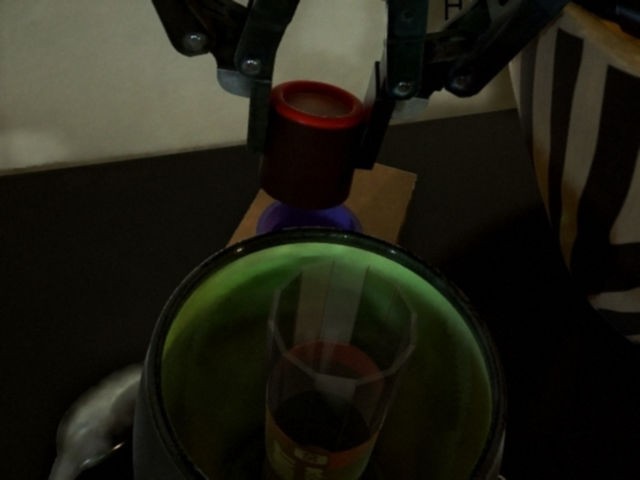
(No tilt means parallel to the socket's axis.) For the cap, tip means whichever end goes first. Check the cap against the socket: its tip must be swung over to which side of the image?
Right
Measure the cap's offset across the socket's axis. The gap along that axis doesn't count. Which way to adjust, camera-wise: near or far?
Far.
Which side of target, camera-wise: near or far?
Near.
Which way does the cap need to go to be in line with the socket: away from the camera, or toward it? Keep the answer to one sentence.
It needs to go away from the camera.
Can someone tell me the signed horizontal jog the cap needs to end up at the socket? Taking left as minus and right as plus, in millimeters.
+4.6 mm
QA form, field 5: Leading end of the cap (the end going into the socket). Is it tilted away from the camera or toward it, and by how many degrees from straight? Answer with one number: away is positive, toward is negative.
-10°
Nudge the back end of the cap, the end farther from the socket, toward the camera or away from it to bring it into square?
Toward the camera
